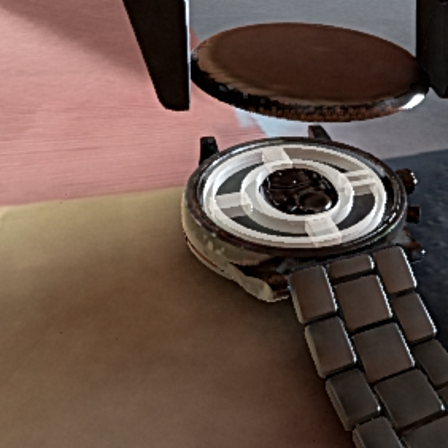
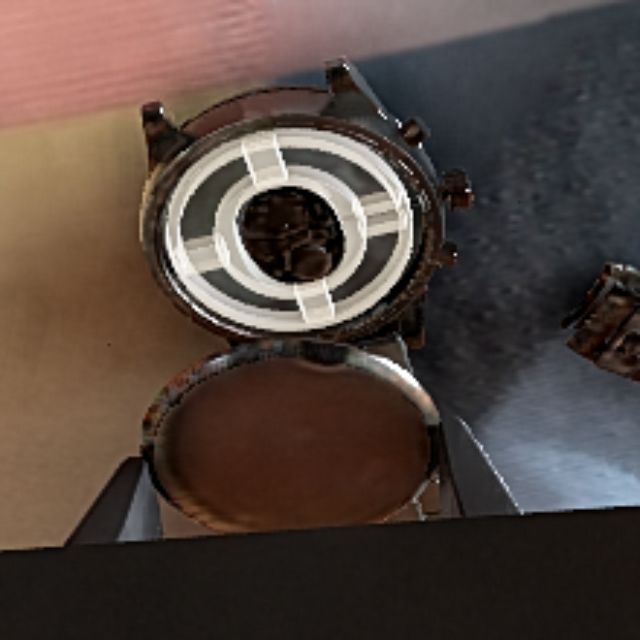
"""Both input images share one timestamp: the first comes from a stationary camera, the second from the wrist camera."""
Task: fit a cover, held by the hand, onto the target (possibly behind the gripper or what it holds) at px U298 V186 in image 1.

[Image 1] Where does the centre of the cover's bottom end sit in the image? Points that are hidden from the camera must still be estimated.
(313, 71)
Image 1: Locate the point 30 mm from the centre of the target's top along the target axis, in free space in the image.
(308, 47)
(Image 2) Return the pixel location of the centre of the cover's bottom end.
(293, 442)
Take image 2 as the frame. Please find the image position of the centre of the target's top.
(291, 241)
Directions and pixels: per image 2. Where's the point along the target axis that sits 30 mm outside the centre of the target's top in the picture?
(293, 389)
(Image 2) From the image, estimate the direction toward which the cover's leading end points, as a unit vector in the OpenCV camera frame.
[-0.07, -0.61, 0.79]
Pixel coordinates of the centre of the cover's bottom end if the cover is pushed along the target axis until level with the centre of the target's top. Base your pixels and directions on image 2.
(290, 295)
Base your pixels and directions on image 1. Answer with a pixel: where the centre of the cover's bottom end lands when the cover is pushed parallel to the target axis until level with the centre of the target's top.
(302, 216)
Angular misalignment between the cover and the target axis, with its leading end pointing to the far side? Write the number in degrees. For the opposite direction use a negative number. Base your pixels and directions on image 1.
1
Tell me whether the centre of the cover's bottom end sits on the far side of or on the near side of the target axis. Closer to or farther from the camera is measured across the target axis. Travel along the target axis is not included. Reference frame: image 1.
near side
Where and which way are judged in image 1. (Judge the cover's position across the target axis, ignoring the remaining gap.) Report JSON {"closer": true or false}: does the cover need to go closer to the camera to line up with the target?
{"closer": false}
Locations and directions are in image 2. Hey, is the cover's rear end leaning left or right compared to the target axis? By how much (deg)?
left, 1°
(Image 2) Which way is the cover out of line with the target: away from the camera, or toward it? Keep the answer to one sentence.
It is out of line away from the camera.
